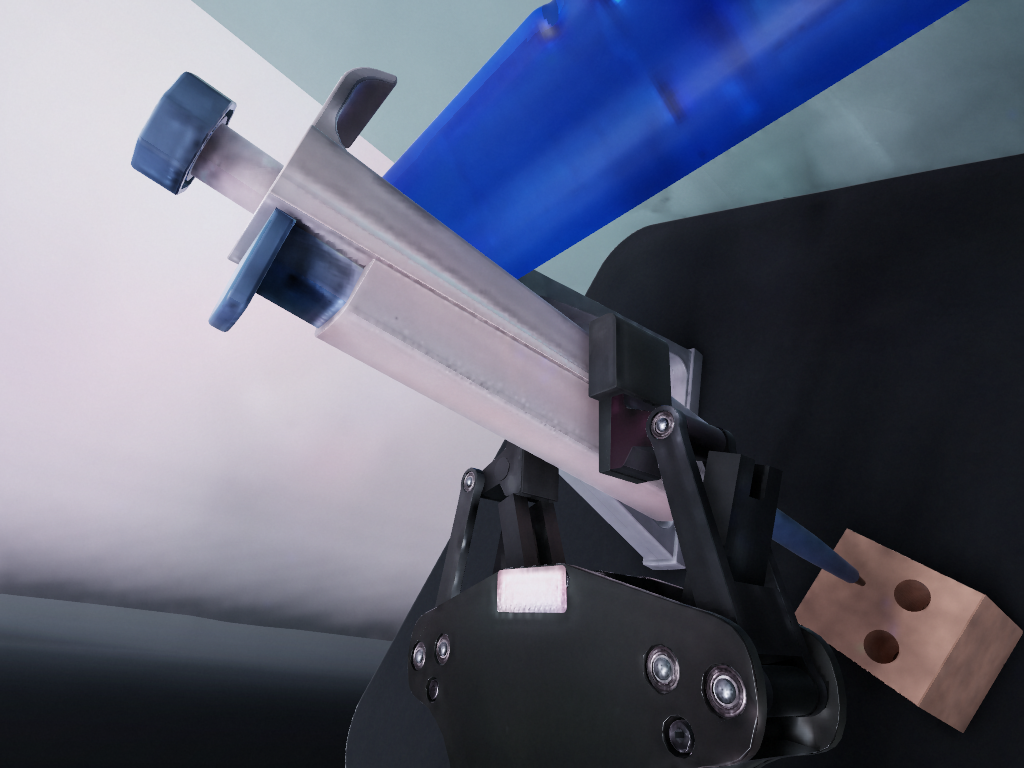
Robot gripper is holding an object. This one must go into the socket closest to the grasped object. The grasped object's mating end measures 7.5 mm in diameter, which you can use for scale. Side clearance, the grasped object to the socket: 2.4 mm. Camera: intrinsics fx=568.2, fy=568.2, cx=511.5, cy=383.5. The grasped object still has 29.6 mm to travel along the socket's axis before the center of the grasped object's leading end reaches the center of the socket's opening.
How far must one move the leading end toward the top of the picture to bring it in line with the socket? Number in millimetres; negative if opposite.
2.5
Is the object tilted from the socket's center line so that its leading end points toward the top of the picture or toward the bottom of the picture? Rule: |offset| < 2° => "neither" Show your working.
Leading end at [861, 582]
50 mm back along its center line: [791, 535]
If it were straight, that would be at [793, 530]
The difference has a component of 3.5 px toward the bottom of the picture
At about 2.94 px/mm, that's 3.5 / 2.94 = 1.2 mm
Its top leans asin(1.2 / 50) = 1° that way, so its leading end points toward the top of the picture
So: neither
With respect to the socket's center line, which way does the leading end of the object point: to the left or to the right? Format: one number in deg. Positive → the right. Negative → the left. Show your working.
Leading end at [861, 582]
50 mm back along its center line: [791, 535]
If it were straight, that would be at [793, 530]
The difference has a component of 3.9 px to the left
At about 3.15 px/mm, that's 3.9 / 3.15 = 1.2 mm
Its top leans asin(1.2 / 50) = 1° that way, so its leading end points to the right
So: 1
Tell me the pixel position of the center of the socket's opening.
[912, 595]
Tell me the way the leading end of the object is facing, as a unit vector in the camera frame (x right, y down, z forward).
[0.74, 0.47, 0.47]
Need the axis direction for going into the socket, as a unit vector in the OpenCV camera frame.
[0.73, 0.50, 0.47]
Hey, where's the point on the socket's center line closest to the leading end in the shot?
[879, 568]
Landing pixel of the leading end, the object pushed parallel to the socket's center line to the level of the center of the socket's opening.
[895, 608]
